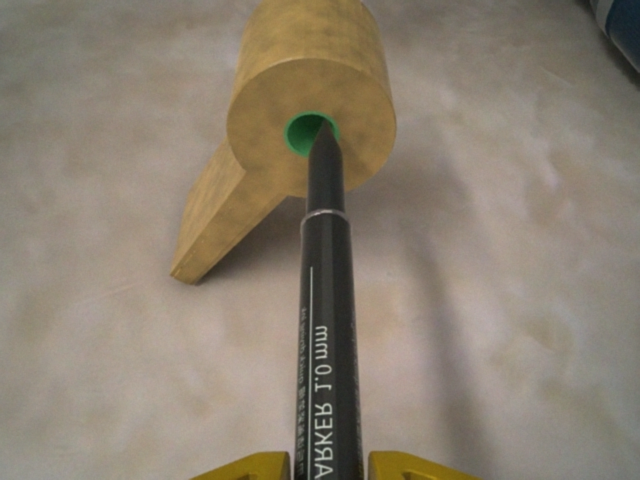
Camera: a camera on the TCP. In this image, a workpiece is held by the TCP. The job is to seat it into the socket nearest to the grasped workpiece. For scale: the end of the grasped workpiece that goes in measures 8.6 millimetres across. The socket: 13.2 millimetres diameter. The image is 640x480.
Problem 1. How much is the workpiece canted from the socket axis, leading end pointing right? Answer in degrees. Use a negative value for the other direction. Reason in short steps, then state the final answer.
Leading end at [325, 119]
50 mm back along its center line: [326, 261]
If it were straight, that would be at [328, 260]
The difference has a component of 2.3 px left
At about 5.0 px/mm, that's 2.3 / 5.0 = 0.5 mm
Its tail end leans asin(0.5 / 50) = 1° that way, so its leading end points right
Answer: 1
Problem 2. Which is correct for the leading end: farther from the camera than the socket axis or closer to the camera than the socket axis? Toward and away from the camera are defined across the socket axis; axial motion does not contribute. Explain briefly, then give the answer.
Leading end at [325, 119], socket at [311, 135]
Gap along the axis ≈ 2.8 mm
Pushed straight in, it lands at [325, 113]
Its miss has a component of 21.8 px closer to the camera
Scale that way ≈ 3.16 px/mm
Offset = 21.8 / 3.16 = 6.9 mm
Answer: closer
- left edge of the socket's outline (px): [287, 135]
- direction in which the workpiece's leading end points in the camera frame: [0.00, -0.71, 0.70]
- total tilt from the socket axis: 1°
